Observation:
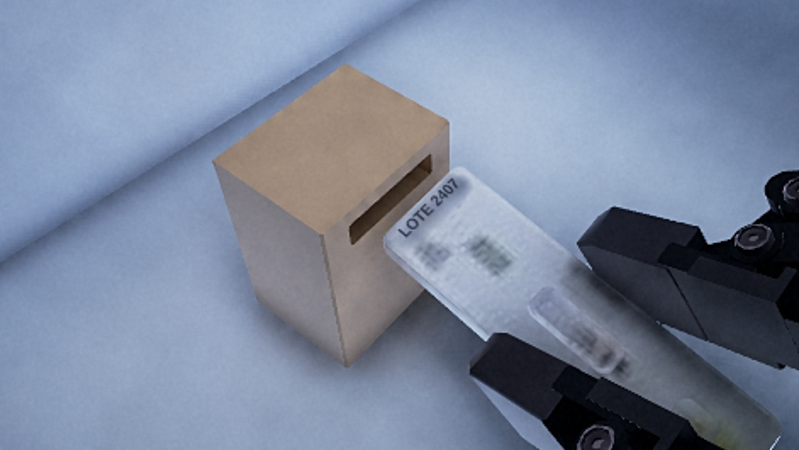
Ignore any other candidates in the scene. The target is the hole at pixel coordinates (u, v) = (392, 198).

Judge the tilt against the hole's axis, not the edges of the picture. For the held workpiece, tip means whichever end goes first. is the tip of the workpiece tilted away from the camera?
no

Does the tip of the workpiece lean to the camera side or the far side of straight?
It leans to the camera side, by 6°.

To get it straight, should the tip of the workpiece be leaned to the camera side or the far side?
Lean it 6° to the far side.

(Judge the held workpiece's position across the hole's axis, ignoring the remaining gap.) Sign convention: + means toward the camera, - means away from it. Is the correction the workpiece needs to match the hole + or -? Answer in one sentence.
The correction is +.

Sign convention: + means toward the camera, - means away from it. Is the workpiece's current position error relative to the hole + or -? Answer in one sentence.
The error is -.

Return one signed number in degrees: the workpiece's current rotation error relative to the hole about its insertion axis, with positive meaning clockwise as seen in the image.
-10

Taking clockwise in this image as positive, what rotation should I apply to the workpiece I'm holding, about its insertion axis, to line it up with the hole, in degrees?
+10°

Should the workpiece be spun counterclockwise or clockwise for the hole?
Clockwise

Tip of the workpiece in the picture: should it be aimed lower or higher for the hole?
lower
